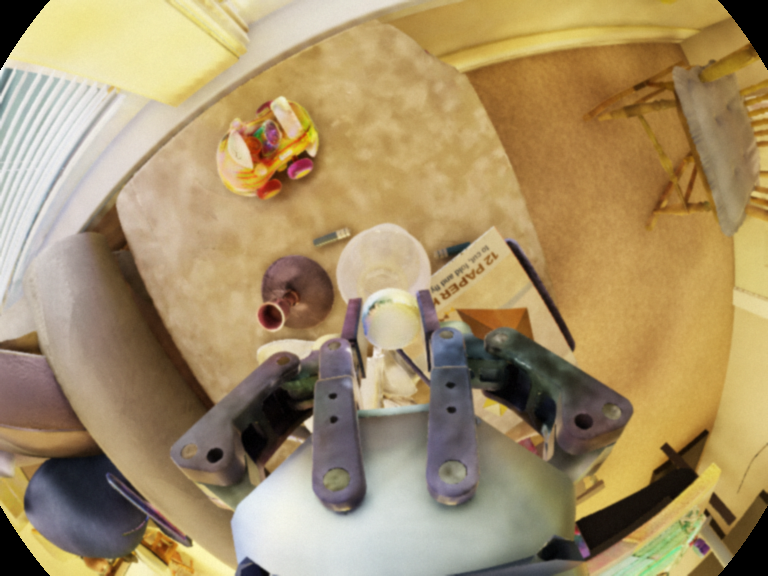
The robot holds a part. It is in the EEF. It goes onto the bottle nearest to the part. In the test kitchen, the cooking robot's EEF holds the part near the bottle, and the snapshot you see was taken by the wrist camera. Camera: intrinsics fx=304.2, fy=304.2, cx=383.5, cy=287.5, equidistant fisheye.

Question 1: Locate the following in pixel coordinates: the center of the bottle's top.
(381, 292)

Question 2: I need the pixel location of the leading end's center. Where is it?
(391, 314)

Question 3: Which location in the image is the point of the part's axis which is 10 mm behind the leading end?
(391, 325)

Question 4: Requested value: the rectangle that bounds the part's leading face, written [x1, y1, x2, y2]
[361, 288, 420, 338]

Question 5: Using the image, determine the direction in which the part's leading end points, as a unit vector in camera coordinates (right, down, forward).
[0.00, -0.45, 0.89]

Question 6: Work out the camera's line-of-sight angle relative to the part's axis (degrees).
32 deg

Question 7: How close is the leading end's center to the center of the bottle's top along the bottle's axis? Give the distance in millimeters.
17.1 mm

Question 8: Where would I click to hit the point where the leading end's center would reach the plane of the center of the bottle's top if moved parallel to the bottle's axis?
(391, 304)

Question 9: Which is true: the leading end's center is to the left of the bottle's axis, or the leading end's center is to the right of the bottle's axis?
Right

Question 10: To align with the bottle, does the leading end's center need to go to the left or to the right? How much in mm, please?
Left, 5.7 mm

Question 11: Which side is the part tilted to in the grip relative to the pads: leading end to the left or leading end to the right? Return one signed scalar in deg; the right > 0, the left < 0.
0

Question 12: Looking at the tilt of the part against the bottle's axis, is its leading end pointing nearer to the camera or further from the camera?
Nearer

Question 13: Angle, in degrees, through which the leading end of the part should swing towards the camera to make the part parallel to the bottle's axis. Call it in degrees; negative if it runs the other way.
-12

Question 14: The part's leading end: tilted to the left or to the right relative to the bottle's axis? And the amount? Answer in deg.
Left, 2 deg

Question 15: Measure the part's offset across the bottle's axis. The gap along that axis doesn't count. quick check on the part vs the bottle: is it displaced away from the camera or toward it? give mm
away from the camera, 6.2 mm

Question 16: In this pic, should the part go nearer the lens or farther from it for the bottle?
Nearer
